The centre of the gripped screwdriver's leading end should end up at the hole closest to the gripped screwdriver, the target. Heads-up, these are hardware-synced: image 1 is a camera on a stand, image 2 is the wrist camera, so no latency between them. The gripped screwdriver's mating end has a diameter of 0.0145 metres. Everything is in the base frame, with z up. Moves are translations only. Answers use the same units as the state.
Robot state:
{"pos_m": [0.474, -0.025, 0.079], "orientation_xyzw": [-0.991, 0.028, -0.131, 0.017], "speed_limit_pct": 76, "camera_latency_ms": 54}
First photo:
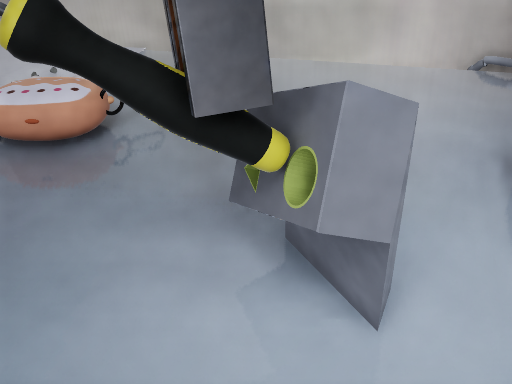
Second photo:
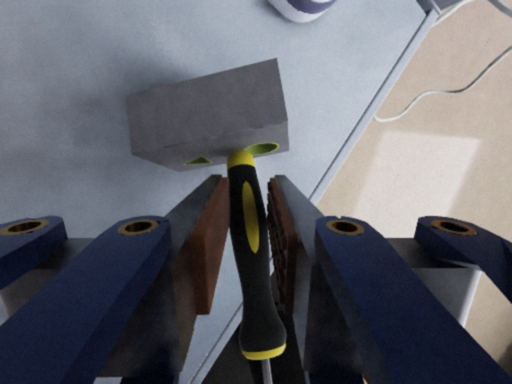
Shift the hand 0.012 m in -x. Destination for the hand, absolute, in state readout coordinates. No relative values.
[0.462, -0.025, 0.079]
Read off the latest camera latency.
54 ms
